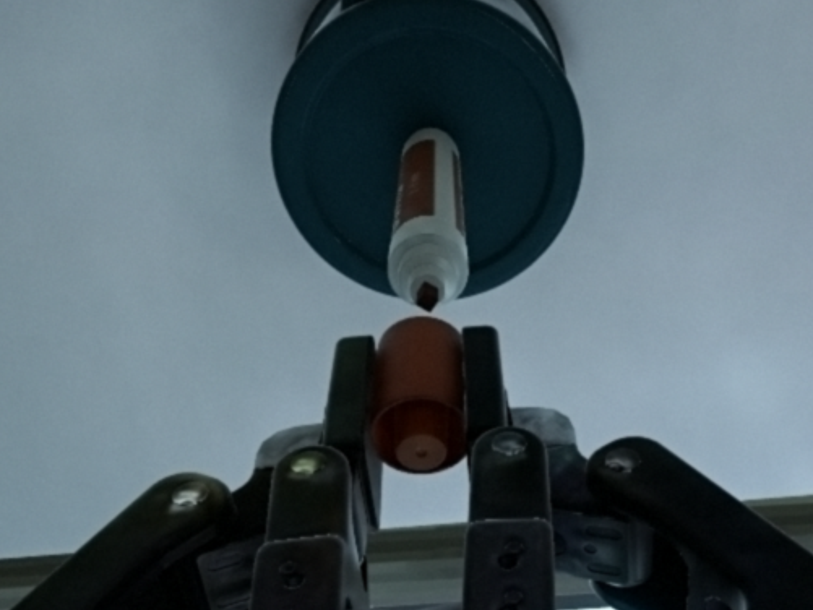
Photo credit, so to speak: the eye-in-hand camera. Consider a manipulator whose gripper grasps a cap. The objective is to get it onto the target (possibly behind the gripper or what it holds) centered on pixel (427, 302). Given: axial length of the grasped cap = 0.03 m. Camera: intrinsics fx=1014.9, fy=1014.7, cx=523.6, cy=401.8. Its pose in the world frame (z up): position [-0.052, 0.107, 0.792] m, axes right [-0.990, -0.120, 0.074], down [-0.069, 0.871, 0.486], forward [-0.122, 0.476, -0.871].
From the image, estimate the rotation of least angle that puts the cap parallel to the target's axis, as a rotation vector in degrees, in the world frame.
[11, 1, 0]
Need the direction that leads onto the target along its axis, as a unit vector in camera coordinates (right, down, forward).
[-0.07, -0.49, 0.87]
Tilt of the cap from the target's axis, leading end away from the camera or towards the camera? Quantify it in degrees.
Towards, 11 degrees
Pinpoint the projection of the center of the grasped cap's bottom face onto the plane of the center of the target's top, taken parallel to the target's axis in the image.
[422, 336]
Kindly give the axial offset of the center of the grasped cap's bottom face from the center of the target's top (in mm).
7 mm
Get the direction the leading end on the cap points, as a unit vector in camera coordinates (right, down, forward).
[-0.07, -0.64, 0.77]
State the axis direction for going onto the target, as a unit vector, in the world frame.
[0.00, 0.00, -1.00]
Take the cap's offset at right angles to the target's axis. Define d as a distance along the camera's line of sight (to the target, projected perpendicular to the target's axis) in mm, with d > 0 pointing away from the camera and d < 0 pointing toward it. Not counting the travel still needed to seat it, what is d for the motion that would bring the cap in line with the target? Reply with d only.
-8
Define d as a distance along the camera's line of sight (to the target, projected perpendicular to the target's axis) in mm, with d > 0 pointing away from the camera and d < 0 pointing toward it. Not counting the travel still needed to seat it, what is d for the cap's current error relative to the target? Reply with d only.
8
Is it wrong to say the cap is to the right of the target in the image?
Yes
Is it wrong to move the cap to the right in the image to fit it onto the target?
No
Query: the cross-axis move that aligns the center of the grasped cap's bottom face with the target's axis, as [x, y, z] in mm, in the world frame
[-0.3, -7.8, 0.0]
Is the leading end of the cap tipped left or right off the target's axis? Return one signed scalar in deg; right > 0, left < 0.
-1
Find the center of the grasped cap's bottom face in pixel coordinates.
[422, 352]
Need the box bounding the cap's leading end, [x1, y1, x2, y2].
[377, 315, 467, 387]
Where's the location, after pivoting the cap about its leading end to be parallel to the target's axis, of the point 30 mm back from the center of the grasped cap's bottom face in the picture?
[420, 427]
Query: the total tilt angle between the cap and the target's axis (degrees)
11 degrees
